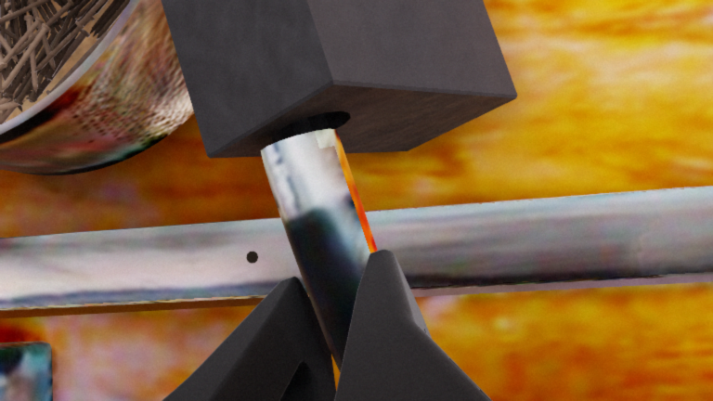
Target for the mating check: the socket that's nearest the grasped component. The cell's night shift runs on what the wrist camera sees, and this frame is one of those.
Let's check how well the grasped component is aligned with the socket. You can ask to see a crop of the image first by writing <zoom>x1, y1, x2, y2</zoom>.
<zoom>150, 10, 470, 330</zoom>
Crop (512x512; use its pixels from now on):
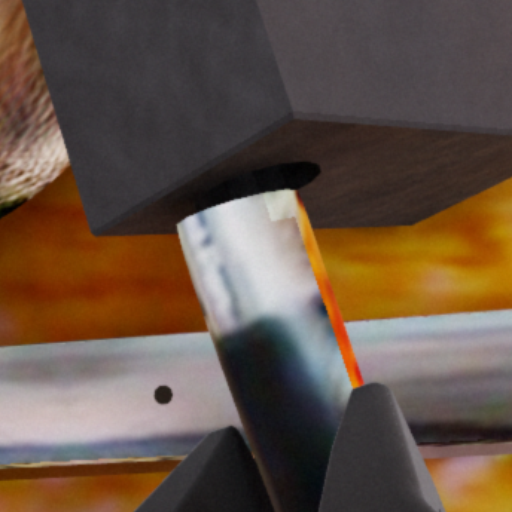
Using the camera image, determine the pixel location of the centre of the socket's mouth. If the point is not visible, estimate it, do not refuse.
(257, 188)
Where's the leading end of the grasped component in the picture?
(237, 207)
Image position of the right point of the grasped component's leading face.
(298, 187)
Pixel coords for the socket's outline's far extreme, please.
(262, 204)
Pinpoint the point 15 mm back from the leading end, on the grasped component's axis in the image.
(281, 344)
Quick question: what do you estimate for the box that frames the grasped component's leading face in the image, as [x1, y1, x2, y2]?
[175, 185, 297, 228]
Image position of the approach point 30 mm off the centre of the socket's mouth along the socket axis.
(343, 456)
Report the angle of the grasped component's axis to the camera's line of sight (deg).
81
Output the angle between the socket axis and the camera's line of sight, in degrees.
75
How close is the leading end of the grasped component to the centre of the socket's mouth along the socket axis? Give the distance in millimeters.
2.2 mm
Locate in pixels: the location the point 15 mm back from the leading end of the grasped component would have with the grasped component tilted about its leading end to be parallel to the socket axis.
(280, 343)
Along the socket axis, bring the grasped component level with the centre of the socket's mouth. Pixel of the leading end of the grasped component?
(230, 187)
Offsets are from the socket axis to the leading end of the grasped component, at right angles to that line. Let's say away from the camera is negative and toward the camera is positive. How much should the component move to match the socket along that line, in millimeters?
-3.7 mm
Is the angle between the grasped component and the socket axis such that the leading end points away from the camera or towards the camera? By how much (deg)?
5 degrees towards
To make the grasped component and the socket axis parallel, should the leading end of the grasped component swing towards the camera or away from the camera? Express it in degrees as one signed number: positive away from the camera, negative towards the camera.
5
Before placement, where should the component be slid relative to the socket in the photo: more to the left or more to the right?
It should be slid more to the right.
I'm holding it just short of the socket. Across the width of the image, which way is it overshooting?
To the left.
